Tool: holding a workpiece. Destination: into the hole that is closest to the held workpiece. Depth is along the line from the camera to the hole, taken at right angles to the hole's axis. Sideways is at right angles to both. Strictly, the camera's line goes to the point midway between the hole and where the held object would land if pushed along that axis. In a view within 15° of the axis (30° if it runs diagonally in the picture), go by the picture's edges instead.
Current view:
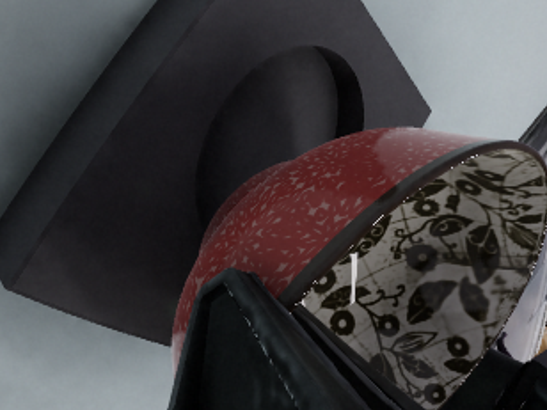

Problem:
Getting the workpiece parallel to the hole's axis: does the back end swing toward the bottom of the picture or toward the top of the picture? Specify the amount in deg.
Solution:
8° up
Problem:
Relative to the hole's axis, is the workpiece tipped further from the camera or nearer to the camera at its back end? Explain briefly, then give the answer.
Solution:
Leading end at [273, 234]
50 mm back along its center line: [390, 334]
If it were straight, that would be at [407, 314]
The difference has a component of 2.9 px nearer to the camera
At about 1.49 px/mm, that's 2.9 / 1.49 = 1.9 mm
Its back end leans asin(1.9 / 50) = 2° that way, so its leading end points further from the camera
So: nearer
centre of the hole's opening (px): [289, 157]
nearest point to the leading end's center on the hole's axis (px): [313, 169]
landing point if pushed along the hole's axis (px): [250, 219]
